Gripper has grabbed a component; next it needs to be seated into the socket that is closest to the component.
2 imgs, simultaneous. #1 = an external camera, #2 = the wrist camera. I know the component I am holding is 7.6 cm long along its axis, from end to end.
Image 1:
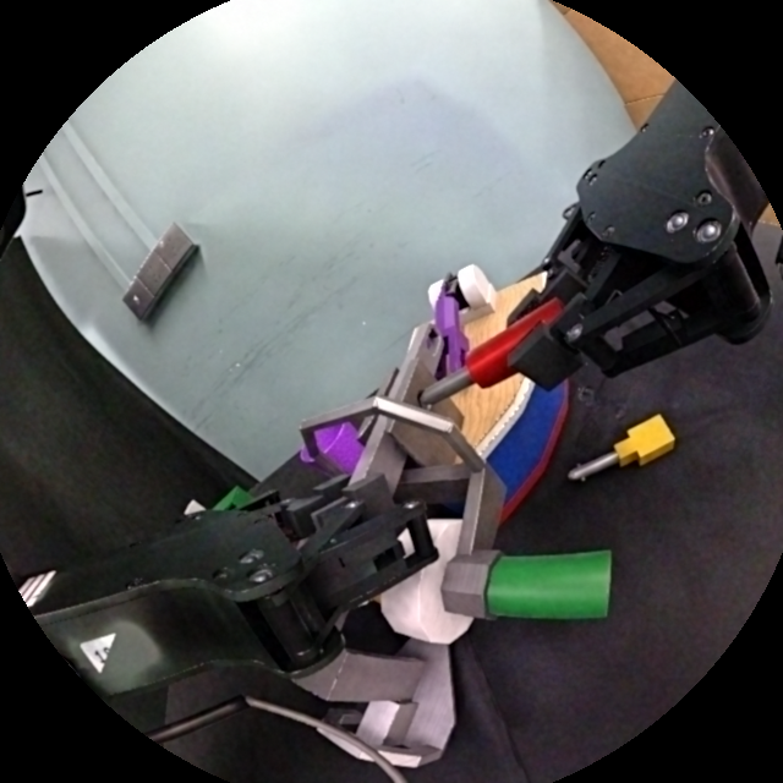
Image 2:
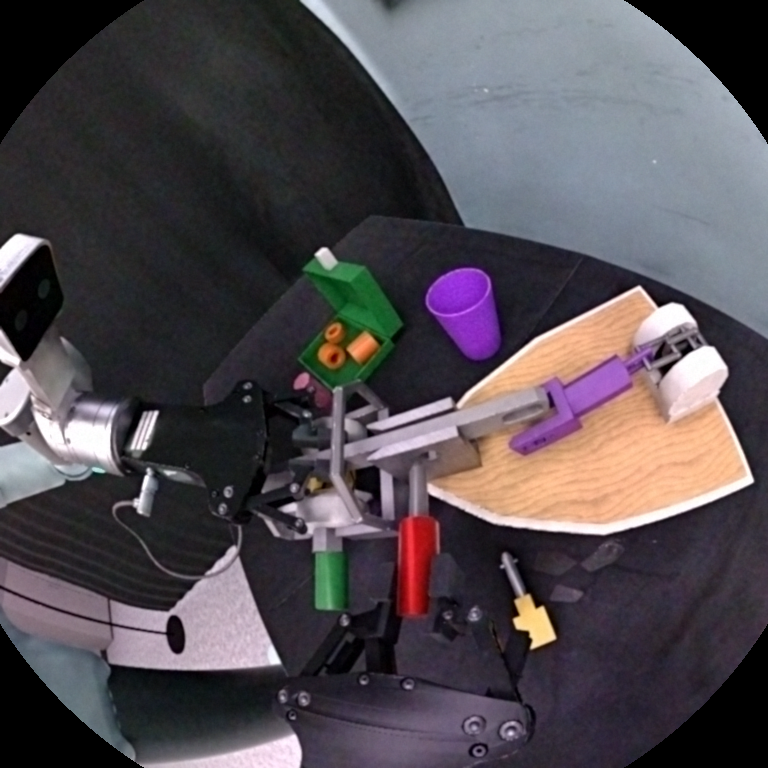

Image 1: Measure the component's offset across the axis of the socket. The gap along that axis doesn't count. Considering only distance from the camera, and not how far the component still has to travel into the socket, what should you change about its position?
Move it farther from the camera
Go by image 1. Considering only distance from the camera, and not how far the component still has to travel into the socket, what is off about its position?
It is too close to the camera
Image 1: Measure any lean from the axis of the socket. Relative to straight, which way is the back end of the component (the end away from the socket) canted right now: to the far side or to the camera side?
Camera side
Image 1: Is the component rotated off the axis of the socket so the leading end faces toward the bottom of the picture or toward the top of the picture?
down
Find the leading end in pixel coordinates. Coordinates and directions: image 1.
[423, 400]
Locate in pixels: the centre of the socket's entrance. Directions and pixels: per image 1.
[424, 400]
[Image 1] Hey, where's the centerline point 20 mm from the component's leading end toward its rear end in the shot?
[454, 383]
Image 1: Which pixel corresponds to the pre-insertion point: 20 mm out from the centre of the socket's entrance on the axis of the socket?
[458, 391]
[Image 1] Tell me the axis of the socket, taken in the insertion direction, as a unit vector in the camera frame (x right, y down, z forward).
[-0.74, 0.24, 0.63]
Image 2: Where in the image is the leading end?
[418, 462]
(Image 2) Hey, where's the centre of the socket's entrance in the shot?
[429, 455]
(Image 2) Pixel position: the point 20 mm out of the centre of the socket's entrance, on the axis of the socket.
[434, 491]
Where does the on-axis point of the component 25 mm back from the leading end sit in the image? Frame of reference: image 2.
[418, 506]
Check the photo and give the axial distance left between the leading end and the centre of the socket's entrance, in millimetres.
4.1
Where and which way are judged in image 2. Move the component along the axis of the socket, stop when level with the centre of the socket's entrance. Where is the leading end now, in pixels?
[417, 455]
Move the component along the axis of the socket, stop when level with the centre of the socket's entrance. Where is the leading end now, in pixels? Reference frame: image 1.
[416, 402]
